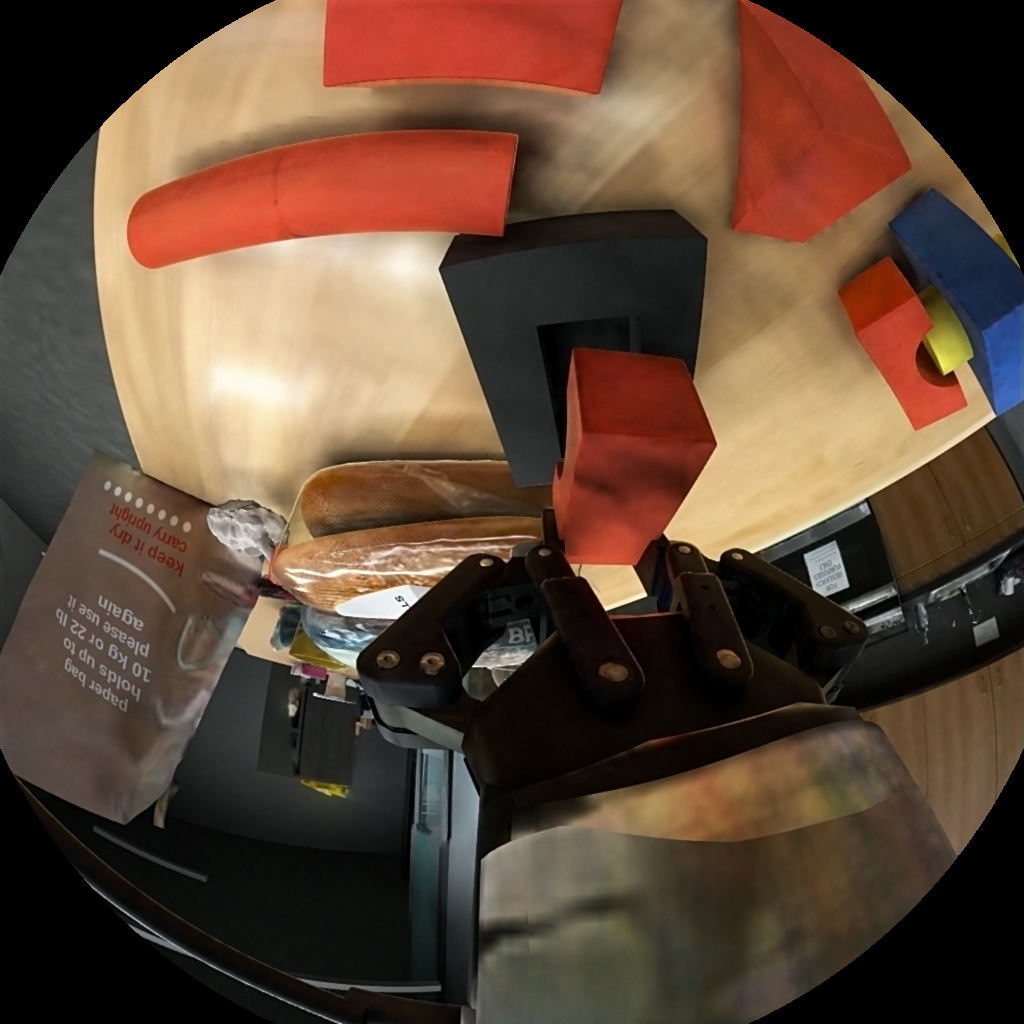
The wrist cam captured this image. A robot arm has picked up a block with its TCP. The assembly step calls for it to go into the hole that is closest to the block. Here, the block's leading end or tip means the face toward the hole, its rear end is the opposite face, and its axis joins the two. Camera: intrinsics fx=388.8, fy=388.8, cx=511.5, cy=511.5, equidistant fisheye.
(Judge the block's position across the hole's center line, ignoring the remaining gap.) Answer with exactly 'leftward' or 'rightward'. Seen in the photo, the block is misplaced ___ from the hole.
rightward
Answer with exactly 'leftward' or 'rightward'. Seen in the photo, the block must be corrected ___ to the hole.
leftward
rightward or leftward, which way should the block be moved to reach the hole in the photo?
leftward
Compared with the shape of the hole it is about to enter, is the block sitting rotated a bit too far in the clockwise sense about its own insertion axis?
Yes
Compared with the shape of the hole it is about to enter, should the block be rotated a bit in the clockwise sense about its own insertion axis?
No
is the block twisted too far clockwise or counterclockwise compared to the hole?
clockwise
